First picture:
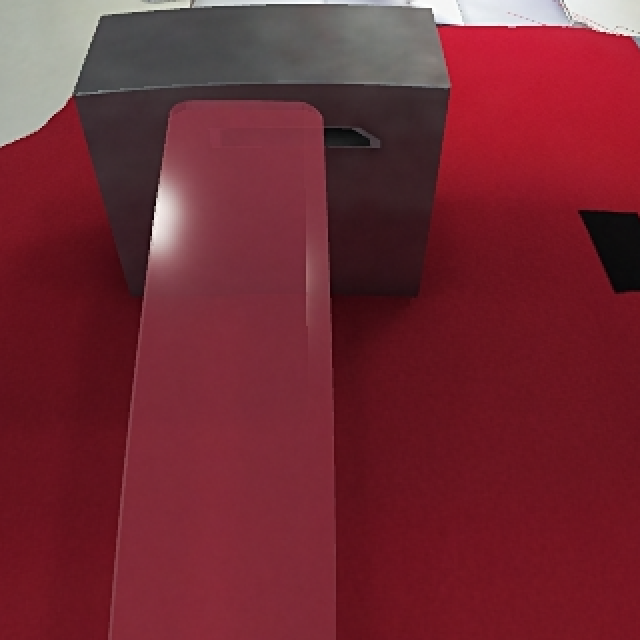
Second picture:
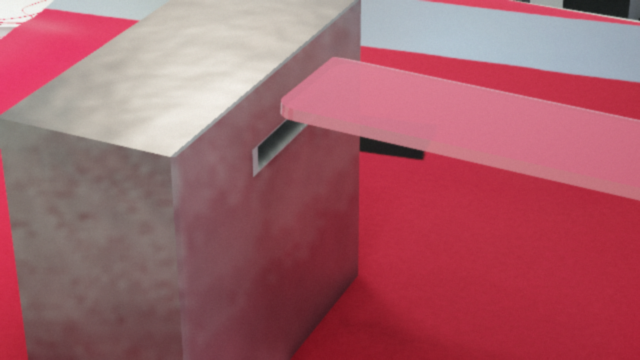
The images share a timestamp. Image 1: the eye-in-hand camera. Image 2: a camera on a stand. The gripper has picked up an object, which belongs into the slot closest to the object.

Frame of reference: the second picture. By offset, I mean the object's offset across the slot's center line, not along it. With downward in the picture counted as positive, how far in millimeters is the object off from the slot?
-9.4 mm
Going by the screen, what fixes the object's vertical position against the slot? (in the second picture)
Bring it lower
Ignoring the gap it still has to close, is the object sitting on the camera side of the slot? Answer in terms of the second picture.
Yes
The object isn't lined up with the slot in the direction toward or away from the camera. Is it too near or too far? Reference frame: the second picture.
Too near
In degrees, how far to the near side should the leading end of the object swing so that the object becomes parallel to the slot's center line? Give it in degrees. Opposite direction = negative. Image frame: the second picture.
-2
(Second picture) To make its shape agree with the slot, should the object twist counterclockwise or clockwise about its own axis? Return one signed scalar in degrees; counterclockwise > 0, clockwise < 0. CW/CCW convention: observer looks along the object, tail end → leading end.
3
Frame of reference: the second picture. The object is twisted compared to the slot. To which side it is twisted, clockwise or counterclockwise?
Clockwise
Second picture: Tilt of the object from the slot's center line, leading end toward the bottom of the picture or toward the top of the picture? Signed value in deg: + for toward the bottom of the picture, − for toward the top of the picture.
-1
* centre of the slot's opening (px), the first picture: [295, 136]
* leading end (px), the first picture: [247, 104]
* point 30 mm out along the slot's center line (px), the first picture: [294, 215]
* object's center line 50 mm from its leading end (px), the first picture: [239, 259]
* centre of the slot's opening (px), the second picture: [296, 123]
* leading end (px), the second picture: [308, 82]
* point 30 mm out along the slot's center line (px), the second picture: [418, 148]
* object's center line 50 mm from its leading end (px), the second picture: [532, 131]
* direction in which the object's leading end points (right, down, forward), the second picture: [-0.91, -0.22, 0.35]
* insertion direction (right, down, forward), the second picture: [-0.91, -0.20, 0.37]
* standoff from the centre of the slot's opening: 8.3 mm
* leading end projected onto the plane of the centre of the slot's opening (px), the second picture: [273, 75]
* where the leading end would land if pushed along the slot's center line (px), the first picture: [248, 85]
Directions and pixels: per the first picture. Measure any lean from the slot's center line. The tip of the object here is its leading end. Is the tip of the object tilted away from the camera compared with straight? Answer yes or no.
no
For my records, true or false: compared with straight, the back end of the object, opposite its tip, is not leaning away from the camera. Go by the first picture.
False
